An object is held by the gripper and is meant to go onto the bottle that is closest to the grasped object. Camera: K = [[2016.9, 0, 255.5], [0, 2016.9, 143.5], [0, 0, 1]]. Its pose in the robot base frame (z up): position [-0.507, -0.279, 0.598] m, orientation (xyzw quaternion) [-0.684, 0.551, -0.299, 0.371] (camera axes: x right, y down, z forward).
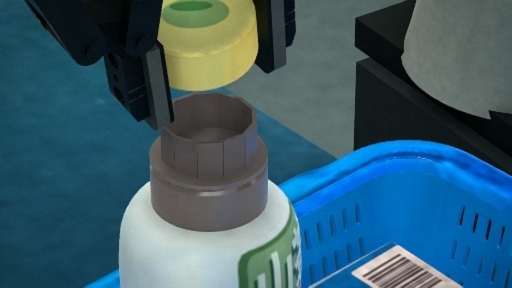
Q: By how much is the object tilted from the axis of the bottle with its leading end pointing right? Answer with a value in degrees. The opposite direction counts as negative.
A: +4
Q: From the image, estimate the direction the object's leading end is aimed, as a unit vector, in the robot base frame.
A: [0.22, -0.01, -0.98]
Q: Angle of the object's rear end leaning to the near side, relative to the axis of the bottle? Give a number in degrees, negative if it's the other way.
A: +12
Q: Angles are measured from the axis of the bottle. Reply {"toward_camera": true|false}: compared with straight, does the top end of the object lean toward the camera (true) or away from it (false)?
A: {"toward_camera": true}
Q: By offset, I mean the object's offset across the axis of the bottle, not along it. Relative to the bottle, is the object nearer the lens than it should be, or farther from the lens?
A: Nearer
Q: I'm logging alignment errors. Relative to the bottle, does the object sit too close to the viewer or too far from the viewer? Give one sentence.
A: It sits too close to the viewer.
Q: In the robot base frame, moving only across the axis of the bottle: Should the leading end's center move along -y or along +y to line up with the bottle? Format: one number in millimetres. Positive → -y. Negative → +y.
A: +2.2
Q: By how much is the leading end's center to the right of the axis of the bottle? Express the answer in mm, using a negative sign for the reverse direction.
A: -2.7
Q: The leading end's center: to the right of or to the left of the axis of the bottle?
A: left
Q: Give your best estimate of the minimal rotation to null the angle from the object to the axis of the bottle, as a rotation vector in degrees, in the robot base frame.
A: [1, 13, 0]
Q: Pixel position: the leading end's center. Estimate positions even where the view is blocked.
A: [199, 52]
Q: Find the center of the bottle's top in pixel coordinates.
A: [208, 117]
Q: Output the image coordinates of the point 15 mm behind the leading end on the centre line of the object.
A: [195, 19]
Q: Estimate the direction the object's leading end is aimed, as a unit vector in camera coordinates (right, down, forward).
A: [0.06, 0.70, 0.71]
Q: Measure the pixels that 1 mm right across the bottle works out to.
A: 2.9
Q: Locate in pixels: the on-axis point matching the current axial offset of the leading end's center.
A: [207, 49]
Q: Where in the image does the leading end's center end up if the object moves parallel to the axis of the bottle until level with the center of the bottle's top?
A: [200, 120]
